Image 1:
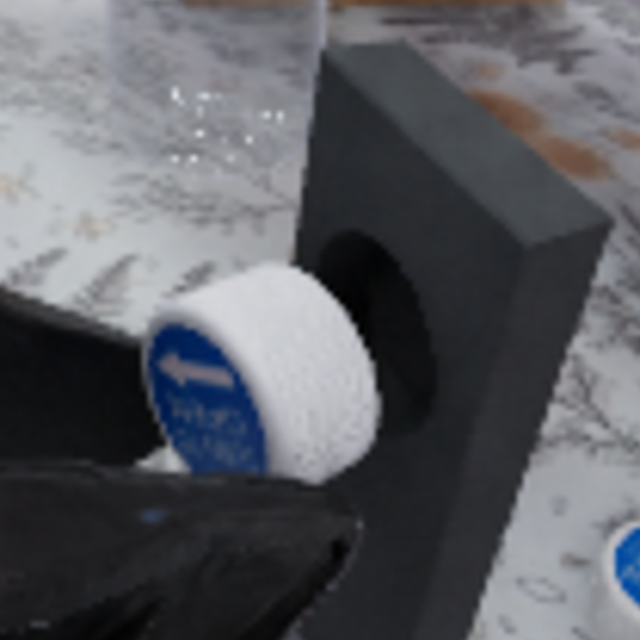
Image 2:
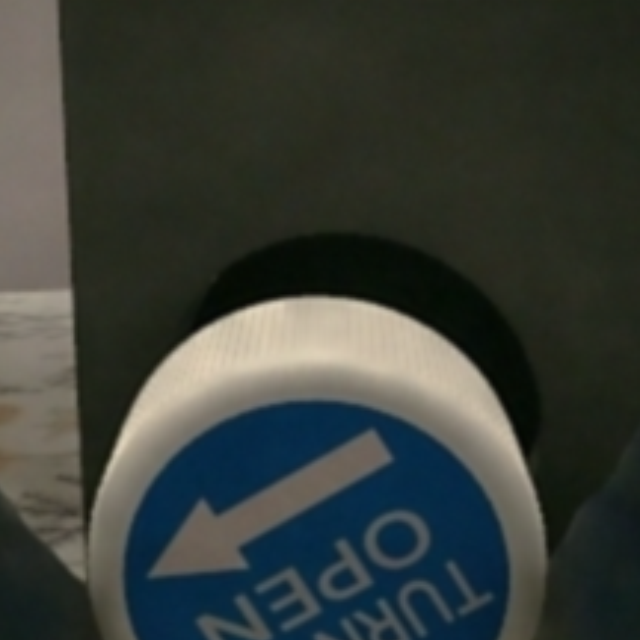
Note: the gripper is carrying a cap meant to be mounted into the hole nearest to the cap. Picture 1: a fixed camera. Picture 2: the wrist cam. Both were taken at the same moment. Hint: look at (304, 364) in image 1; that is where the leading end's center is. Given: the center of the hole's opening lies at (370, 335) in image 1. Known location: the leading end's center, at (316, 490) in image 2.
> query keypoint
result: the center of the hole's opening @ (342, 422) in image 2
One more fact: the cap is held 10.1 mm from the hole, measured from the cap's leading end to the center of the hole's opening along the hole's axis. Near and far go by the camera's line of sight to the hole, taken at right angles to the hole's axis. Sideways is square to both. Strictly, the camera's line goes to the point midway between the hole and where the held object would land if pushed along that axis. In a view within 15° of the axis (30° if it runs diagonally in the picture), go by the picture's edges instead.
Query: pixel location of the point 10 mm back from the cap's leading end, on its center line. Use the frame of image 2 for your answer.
(315, 546)
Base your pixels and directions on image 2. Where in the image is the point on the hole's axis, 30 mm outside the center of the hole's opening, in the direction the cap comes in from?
(264, 591)
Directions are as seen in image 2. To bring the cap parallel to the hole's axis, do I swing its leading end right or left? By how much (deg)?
8.7° right
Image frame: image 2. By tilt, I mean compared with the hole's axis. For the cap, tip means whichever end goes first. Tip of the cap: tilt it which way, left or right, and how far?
8.7° to the right
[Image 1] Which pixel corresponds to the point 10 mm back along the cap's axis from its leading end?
(243, 395)
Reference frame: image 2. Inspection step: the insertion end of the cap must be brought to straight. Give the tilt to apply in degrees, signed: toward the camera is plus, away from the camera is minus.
4.7°
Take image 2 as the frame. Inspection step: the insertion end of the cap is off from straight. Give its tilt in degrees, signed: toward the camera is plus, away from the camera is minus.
-4.7°
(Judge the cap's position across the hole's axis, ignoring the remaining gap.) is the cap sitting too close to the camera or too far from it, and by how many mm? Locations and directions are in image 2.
too far from the camera, 2 mm
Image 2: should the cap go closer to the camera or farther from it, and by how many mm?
closer to the camera, 2 mm
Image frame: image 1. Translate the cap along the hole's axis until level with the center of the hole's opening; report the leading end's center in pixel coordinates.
(367, 343)
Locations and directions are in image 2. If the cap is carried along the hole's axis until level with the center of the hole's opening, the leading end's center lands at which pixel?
(338, 442)
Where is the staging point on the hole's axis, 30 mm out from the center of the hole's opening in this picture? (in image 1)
(161, 406)
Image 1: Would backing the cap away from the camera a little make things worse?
Yes
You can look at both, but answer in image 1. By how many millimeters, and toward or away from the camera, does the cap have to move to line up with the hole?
2 mm toward the camera.
